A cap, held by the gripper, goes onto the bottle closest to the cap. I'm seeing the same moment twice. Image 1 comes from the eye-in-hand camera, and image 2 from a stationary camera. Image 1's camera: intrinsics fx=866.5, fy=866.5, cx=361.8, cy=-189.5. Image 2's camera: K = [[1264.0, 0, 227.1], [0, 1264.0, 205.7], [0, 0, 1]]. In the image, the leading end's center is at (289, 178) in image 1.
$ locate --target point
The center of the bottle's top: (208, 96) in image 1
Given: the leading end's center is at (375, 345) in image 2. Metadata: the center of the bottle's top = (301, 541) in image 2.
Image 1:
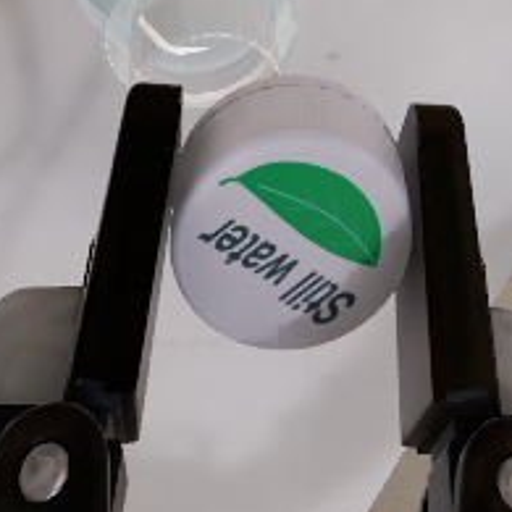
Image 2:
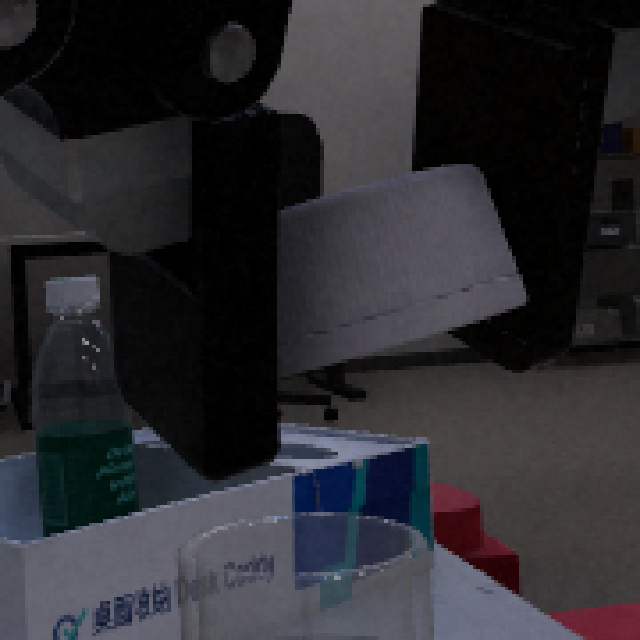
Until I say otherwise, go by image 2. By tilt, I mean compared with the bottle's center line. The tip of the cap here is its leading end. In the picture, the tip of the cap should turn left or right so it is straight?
left

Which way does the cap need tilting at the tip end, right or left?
Left

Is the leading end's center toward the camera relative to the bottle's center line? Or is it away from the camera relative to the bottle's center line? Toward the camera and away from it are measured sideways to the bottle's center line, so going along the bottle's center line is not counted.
away

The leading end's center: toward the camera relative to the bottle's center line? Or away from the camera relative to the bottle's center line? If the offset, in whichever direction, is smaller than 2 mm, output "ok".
away

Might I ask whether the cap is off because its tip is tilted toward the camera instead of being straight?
Yes

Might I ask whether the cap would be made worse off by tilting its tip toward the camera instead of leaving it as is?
Yes

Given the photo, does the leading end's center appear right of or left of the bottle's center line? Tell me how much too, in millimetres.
9 mm right
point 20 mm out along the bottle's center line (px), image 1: (219, 188)
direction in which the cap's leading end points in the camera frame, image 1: [-0.11, -0.16, 0.98]
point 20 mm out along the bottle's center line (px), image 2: (289, 344)
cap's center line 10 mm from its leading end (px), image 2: (348, 254)
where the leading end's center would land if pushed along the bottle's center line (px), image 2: (386, 524)
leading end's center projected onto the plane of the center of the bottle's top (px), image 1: (271, 94)

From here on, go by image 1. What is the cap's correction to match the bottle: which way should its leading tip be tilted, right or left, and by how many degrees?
Left, 6 degrees

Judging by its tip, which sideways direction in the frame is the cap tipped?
Right

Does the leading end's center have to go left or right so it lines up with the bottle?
left

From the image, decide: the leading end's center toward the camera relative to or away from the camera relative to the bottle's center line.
away

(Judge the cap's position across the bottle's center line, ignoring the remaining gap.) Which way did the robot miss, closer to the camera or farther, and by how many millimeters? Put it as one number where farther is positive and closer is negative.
+2 mm
